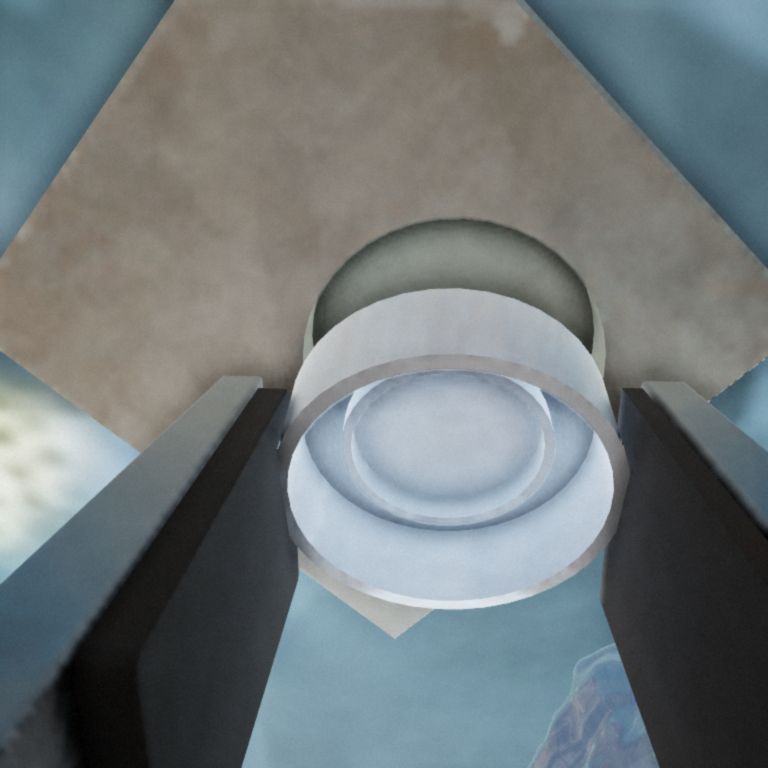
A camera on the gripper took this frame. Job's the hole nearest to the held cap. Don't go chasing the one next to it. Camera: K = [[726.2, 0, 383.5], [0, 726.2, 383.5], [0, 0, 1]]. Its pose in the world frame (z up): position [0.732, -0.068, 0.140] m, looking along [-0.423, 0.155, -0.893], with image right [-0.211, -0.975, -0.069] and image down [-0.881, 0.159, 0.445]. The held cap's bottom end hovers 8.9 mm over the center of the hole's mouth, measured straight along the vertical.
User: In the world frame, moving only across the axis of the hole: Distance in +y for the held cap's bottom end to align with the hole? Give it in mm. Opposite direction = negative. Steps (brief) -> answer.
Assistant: Move right ≈ 0.8 mm, along [-0.15, -0.99, 0.00]
Move away from the camera ≈ -2.3 mm, along [-0.99, 0.15, 0.00]
y: 0.8 × -0.99 + -2.3 × 0.15 = -1.1 mm
Answer: -1.1

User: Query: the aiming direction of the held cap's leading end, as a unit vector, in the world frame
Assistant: [0.17, -0.03, -0.98]

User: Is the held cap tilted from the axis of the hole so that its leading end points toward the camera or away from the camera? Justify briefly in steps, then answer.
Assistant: Leading end at [446, 420]
10 mm back along its center line: [447, 485]
If it were straight, that would be at [447, 470]
The difference has a component of 15.1 px away from the camera
At about 8.53 px/mm, that's 15.1 / 8.53 = 1.8 mm
Its tail end leans asin(1.8 / 10) = 10° that way, so its leading end points toward the camera
Answer: toward

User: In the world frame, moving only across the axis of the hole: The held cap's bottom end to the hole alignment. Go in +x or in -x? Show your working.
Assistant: Move right ≈ 0.8 mm, along [-0.15, -0.99, 0.00]
Move away from the camera ≈ -2.3 mm, along [-0.99, 0.15, 0.00]
x: 0.8 × -0.15 + -2.3 × -0.99 = 2.2 mm
Answer: +x

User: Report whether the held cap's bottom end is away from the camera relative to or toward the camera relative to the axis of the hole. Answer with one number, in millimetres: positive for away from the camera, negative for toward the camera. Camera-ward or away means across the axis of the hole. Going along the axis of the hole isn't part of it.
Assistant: 2.3

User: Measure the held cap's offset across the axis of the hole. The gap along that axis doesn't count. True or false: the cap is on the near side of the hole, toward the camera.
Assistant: False

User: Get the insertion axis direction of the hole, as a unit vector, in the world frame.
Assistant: [0.00, 0.00, -1.00]

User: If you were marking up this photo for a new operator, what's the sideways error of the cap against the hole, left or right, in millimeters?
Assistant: Left, 0.8 mm

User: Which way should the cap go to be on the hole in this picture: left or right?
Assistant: right

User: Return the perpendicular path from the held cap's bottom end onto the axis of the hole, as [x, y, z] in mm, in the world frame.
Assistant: [2.2, -1.1, 0.0]

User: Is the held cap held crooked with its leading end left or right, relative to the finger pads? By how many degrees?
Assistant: 0°

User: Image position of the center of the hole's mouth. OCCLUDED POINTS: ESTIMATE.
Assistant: [451, 367]

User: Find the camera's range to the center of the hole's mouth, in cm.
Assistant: 8.7 cm

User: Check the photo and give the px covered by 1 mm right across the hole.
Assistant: 8.4

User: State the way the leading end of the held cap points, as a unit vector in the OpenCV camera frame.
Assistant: [0.06, -0.60, 0.80]

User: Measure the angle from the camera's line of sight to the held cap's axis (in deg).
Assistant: 39°

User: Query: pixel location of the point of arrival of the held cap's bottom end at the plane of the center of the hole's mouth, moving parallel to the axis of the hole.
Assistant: [445, 384]
